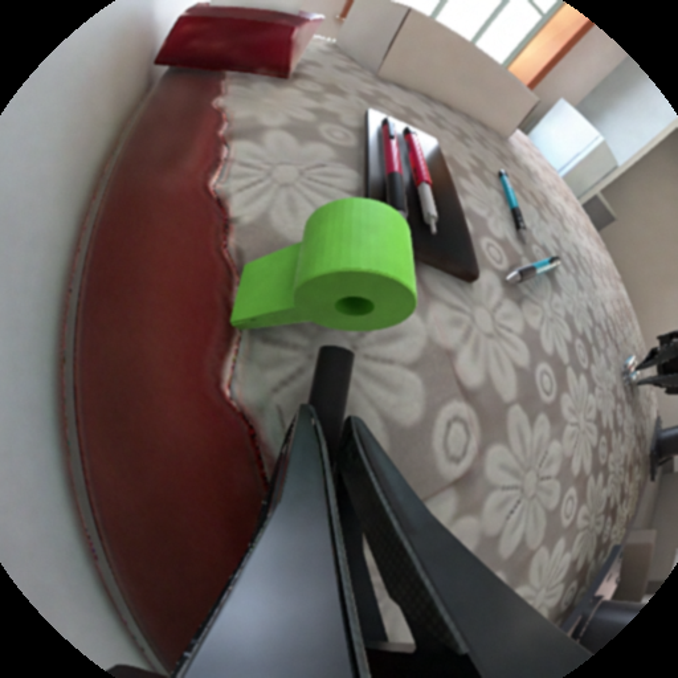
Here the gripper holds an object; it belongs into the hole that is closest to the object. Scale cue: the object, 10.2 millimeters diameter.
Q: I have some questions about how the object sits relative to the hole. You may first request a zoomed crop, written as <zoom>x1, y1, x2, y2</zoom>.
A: <zoom>230, 250, 430, 450</zoom>
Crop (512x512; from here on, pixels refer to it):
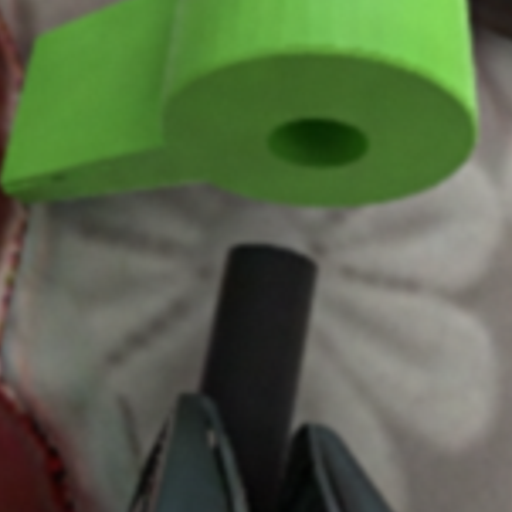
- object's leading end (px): (272, 261)
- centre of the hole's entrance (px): (317, 144)
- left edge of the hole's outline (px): (266, 142)
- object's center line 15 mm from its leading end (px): (246, 397)
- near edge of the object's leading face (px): (271, 244)
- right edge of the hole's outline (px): (369, 147)
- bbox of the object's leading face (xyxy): [226, 243, 318, 278]
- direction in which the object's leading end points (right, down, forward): [0.17, -0.91, 0.38]
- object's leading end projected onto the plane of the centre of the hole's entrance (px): (278, 164)
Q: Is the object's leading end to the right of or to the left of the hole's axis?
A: left
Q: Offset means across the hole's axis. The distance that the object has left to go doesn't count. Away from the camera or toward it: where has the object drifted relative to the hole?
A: Away from it
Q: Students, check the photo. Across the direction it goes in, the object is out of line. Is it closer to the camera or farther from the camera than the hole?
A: Farther
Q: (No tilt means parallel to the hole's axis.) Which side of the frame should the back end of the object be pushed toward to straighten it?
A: Right
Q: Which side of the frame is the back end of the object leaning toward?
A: Left
